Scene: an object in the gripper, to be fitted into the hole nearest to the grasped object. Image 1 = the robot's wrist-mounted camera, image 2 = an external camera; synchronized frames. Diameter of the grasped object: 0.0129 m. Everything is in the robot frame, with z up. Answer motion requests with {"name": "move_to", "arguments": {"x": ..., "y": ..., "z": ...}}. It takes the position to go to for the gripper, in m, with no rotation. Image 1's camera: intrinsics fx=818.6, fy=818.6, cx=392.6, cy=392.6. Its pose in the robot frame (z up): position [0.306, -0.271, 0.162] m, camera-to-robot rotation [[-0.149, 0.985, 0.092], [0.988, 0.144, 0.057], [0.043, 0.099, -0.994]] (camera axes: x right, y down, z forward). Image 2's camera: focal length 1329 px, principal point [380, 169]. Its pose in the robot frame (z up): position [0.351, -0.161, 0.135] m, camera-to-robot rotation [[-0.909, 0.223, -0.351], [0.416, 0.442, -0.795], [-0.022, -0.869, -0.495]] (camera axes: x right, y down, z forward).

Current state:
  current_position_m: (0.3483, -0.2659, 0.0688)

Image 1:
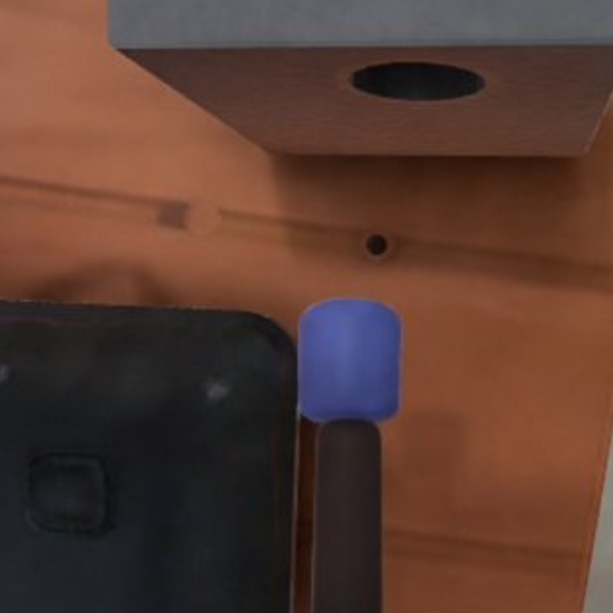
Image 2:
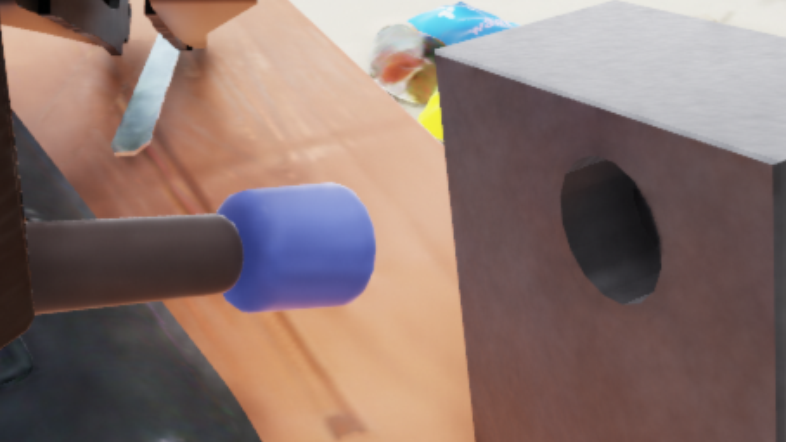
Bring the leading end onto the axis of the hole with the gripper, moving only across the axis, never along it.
{"name": "move_to", "arguments": {"x": 0.3474, "y": -0.2583, "z": 0.0645}}
